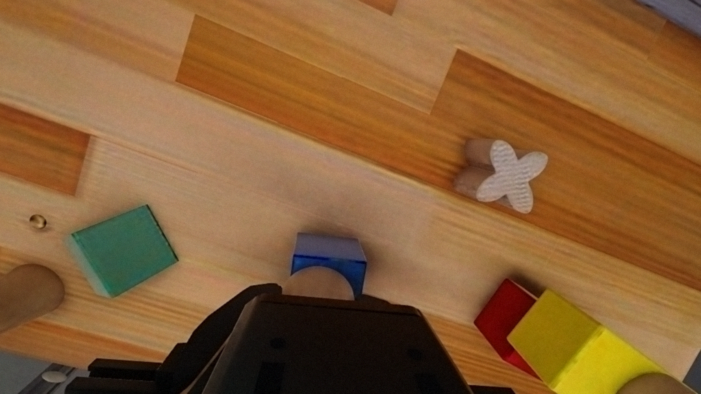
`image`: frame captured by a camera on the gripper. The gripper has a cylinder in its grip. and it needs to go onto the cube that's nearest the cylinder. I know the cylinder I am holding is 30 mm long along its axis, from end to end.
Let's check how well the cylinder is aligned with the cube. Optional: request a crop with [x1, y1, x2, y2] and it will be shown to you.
[220, 190, 420, 390]
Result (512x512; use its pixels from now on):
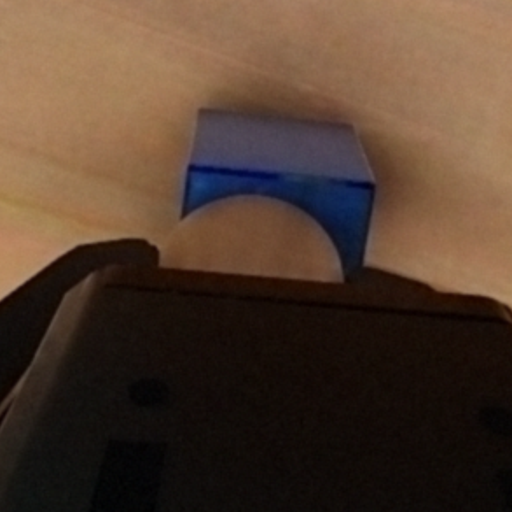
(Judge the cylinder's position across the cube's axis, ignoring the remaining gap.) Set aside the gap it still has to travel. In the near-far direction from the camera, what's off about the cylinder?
It's too far from the camera.
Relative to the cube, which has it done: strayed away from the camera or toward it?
away
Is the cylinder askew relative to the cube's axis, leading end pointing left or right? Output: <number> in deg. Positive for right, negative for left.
+0.6
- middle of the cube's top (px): [270, 266]
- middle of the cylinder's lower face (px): [247, 282]
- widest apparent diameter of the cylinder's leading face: 191 px
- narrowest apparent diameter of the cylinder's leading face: 175 px
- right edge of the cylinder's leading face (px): [342, 279]
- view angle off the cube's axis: 27.9°
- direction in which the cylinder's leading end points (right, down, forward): [-0.08, -0.18, 0.98]
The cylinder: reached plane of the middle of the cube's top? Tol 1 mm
yes
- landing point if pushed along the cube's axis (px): [247, 281]
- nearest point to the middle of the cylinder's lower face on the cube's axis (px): [270, 268]
